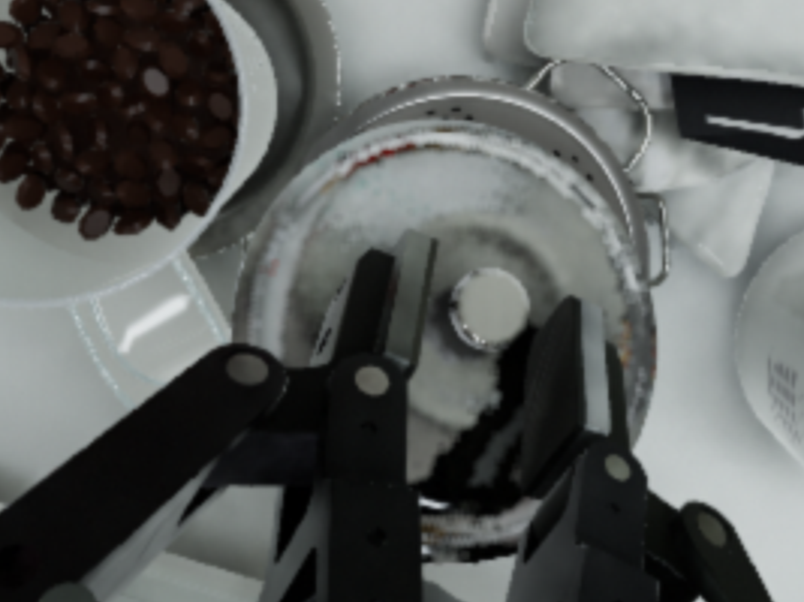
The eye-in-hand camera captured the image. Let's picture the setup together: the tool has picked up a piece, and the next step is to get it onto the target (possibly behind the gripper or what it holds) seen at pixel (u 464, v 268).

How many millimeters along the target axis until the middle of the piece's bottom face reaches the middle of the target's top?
Can't tell exactly when looking along the axis: probably 29 to 55 mm. A side view would help.
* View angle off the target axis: 11°
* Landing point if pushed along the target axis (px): x=460, y=285
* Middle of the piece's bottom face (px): x=464, y=324
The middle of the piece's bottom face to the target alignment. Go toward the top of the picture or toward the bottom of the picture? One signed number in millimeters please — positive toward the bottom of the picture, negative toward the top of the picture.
-5
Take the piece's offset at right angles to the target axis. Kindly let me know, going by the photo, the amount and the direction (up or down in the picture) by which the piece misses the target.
Down, 5 mm
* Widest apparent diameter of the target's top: 387 px
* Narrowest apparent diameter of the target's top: 373 px
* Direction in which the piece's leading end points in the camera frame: [-0.44, 0.35, 0.82]
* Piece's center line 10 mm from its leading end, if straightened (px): x=465, y=336
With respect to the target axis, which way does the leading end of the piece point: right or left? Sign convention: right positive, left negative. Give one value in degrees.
-18
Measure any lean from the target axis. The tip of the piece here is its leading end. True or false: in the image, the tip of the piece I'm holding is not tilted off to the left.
False
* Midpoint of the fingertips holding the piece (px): x=487, y=294
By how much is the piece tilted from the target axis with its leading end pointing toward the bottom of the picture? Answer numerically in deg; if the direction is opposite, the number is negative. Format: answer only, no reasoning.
24
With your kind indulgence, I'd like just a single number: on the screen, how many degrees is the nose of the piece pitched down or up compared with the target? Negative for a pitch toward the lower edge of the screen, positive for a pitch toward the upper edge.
-24°
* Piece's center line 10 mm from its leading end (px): x=479, y=315
